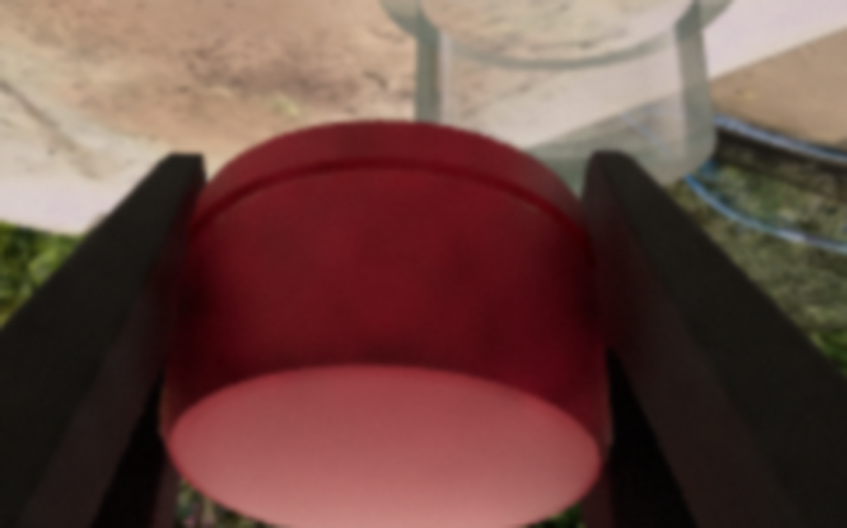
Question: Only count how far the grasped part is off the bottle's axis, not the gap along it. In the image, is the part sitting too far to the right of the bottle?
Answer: No
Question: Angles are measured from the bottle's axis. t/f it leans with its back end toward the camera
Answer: true
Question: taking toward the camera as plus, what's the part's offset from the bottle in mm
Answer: +1.4 mm
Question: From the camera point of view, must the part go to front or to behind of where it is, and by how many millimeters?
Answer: To behind, 1.4 mm
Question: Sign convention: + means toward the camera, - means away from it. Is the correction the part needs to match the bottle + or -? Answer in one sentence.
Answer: The correction is -.
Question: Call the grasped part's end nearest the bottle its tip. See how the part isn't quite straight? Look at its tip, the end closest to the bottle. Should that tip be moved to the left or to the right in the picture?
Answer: Right
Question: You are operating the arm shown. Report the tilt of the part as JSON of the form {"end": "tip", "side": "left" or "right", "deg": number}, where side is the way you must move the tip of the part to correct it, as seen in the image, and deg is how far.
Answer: {"end": "tip", "side": "right", "deg": 2}
